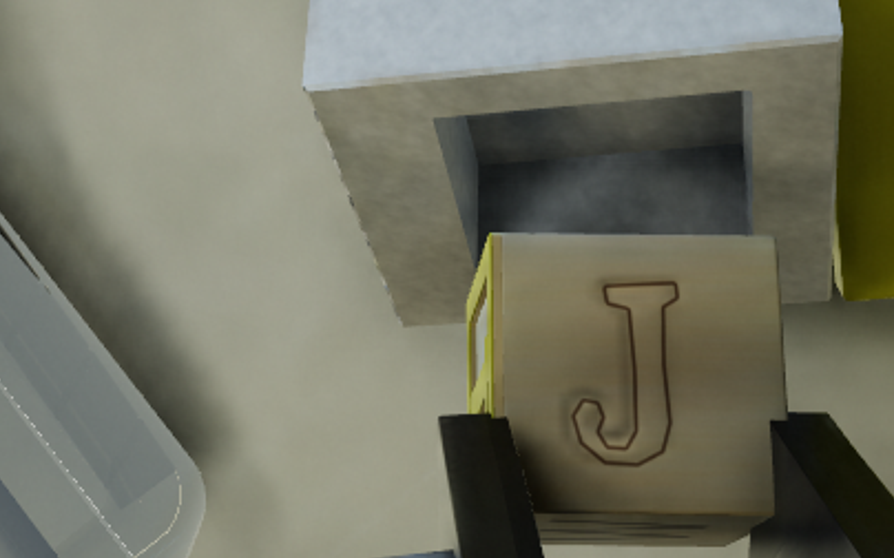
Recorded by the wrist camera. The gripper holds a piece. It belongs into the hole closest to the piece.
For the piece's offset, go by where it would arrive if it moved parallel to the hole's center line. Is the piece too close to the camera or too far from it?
Too close
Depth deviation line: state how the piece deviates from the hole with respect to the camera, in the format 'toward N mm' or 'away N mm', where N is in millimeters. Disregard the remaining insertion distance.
toward 3.1 mm
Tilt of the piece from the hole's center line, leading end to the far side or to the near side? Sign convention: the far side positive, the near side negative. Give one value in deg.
-15
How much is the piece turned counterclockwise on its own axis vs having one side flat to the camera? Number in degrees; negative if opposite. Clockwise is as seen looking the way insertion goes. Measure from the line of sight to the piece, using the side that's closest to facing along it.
-9
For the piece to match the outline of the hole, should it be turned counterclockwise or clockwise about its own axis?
Counterclockwise
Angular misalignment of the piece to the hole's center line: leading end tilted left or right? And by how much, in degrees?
0 deg
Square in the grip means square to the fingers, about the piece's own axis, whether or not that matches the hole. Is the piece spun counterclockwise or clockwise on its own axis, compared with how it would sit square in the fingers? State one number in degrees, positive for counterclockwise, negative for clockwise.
+1
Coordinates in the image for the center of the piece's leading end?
(610, 271)
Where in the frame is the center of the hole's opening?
(601, 191)
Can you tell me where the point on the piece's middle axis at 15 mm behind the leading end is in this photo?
(615, 402)
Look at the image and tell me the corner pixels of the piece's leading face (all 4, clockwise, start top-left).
(486, 231), (777, 234), (716, 305), (466, 302)
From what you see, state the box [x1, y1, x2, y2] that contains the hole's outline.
[428, 89, 756, 275]
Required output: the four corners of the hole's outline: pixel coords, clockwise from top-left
(428, 118), (751, 89), (756, 256), (476, 275)
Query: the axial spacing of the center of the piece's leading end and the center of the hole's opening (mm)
12.9
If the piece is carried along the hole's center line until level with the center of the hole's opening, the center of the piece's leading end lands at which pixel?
(606, 176)
